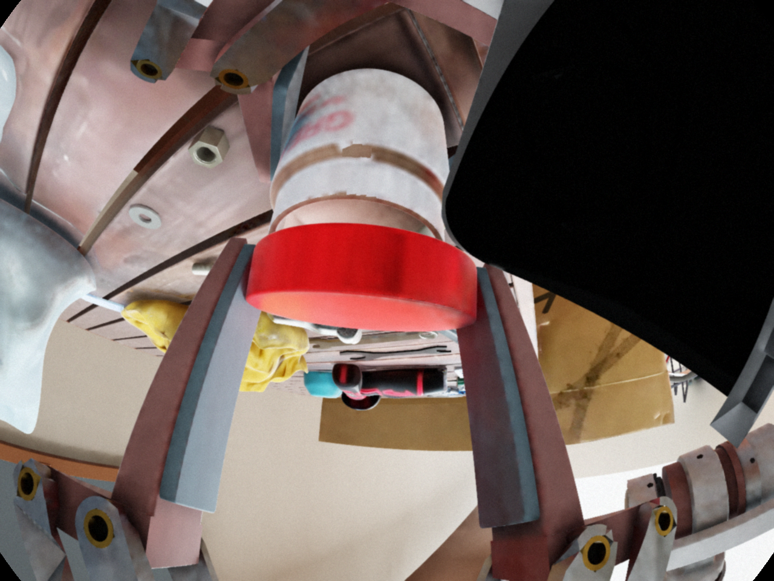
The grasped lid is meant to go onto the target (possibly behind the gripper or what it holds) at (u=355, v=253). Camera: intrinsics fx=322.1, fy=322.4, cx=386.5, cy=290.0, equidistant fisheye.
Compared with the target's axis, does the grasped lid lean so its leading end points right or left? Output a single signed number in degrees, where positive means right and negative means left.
+1

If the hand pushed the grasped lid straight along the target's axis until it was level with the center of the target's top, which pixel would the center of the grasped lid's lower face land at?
(367, 240)

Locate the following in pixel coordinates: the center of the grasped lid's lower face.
(364, 269)

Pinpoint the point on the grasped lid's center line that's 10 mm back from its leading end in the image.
(361, 307)

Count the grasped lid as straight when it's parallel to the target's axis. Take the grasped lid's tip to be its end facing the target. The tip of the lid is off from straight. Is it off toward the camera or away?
toward

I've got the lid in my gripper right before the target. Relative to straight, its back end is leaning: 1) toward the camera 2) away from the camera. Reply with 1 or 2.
2

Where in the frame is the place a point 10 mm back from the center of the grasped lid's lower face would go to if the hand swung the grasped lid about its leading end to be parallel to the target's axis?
(361, 305)

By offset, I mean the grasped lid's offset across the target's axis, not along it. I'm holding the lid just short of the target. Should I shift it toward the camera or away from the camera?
I should shift it away from the camera.

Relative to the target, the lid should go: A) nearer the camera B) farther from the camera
B
